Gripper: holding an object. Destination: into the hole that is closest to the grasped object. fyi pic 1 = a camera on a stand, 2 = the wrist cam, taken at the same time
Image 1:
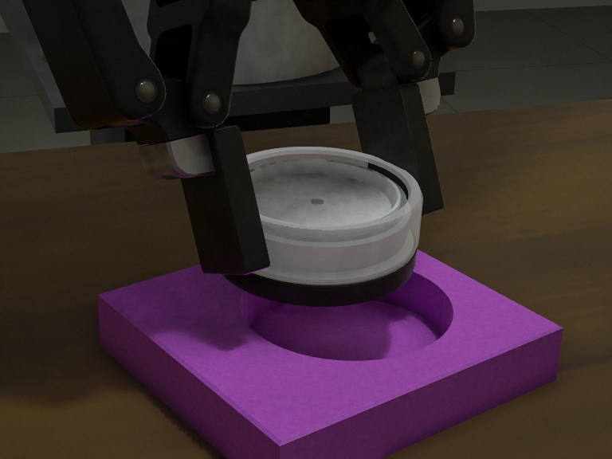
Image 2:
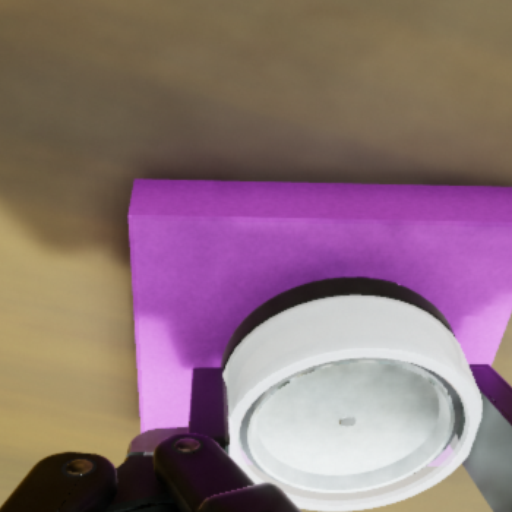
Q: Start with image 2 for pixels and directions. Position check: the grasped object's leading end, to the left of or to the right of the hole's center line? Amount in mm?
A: 1 mm left

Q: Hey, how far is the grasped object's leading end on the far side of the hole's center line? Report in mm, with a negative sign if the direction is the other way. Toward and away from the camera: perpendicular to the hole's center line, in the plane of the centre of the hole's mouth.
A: -12

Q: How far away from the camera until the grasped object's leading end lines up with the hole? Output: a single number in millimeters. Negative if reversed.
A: 12

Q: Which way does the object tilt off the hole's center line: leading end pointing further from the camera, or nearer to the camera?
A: nearer
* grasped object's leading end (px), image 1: (313, 258)
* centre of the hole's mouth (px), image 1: (346, 305)
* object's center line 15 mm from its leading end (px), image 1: (316, 210)
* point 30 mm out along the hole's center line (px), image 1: (350, 209)
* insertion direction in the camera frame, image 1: [-0.02, 0.91, 0.42]
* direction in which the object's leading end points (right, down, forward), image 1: [-0.04, 0.90, 0.44]
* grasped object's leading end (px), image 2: (336, 365)
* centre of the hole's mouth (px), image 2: (338, 365)
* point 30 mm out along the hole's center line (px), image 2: (356, 453)
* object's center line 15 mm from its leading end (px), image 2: (345, 411)
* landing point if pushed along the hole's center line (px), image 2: (329, 335)
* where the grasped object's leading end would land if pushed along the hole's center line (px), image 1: (312, 293)

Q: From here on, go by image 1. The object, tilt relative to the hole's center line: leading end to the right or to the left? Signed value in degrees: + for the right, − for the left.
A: -1
